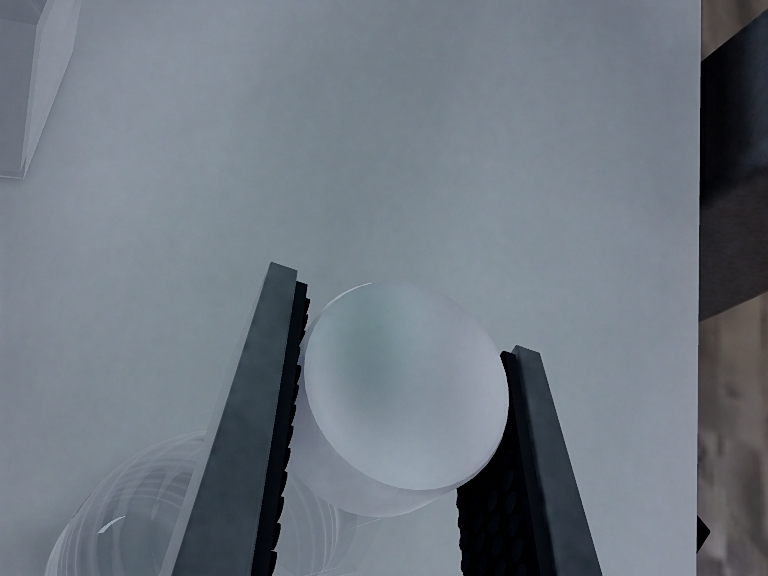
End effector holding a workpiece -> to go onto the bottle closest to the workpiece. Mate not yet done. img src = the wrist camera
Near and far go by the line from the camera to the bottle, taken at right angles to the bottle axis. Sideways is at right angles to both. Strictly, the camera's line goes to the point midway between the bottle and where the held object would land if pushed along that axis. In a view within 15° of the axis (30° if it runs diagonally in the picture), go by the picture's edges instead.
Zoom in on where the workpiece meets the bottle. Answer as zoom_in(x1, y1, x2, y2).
zoom_in(150, 116, 610, 576)
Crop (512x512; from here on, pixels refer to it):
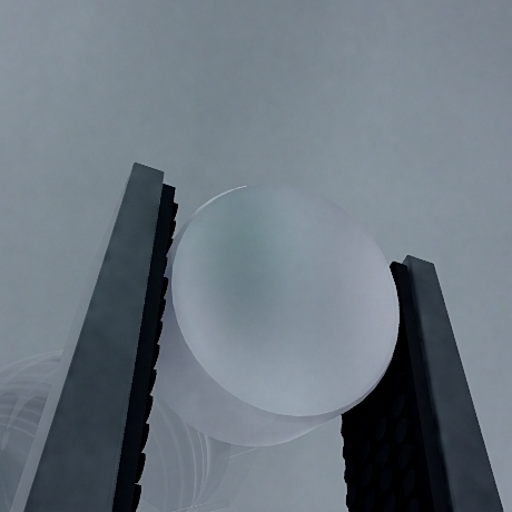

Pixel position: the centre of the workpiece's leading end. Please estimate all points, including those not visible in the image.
(243, 335)

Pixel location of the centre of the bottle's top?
(177, 429)

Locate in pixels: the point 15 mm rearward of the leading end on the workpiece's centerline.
(280, 302)

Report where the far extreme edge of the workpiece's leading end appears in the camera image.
(328, 290)

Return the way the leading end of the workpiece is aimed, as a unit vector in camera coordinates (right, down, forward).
[-0.34, 0.42, 0.84]

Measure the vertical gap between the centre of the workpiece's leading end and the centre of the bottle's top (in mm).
13 mm

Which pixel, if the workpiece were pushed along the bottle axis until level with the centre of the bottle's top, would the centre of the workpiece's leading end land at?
(212, 354)

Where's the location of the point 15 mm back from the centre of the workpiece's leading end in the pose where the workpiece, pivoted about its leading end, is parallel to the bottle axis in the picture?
(287, 308)

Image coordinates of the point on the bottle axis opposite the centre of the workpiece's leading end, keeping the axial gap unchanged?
(207, 415)

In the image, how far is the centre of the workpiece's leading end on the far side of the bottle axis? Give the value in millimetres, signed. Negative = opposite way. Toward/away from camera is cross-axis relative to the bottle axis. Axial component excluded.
11

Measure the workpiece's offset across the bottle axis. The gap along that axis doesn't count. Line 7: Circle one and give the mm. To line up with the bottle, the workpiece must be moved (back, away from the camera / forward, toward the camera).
Forward, toward the camera, 11 mm

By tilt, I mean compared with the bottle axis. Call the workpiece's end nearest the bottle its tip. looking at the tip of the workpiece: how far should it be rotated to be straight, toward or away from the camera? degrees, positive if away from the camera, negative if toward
-2°

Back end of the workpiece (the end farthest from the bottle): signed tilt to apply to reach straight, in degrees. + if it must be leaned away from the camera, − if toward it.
2°

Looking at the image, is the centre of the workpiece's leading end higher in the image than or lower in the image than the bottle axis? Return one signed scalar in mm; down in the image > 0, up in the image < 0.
-8

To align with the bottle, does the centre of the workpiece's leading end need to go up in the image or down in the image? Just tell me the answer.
down

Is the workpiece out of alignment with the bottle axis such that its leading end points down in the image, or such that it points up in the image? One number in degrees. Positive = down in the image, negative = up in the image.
5

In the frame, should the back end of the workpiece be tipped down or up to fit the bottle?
down
